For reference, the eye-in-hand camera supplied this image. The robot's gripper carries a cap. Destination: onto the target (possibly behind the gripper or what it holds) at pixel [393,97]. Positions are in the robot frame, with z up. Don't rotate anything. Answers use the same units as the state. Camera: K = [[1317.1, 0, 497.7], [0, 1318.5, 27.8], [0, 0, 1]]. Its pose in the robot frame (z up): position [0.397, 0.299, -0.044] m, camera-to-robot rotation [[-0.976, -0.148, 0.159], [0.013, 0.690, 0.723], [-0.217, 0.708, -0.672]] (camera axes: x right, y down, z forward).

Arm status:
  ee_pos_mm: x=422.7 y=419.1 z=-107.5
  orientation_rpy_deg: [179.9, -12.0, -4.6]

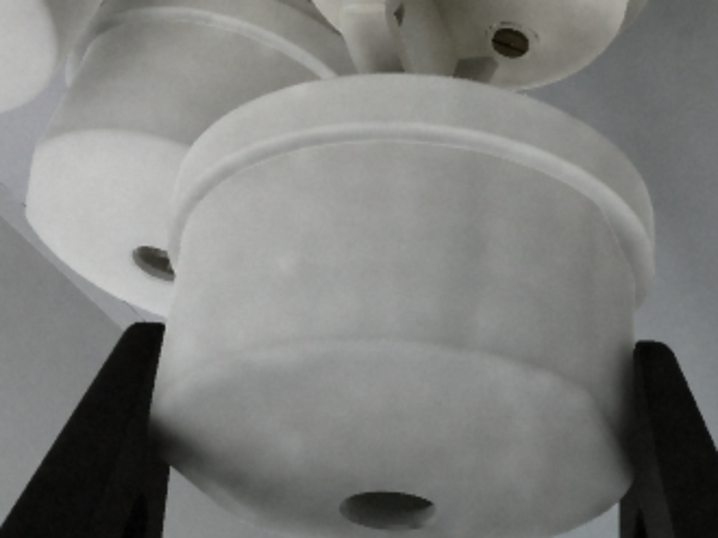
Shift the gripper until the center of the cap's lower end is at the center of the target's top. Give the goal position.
x=428.9 y=416.6 z=-121.7
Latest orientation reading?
[179.9, -12.0, -4.6]
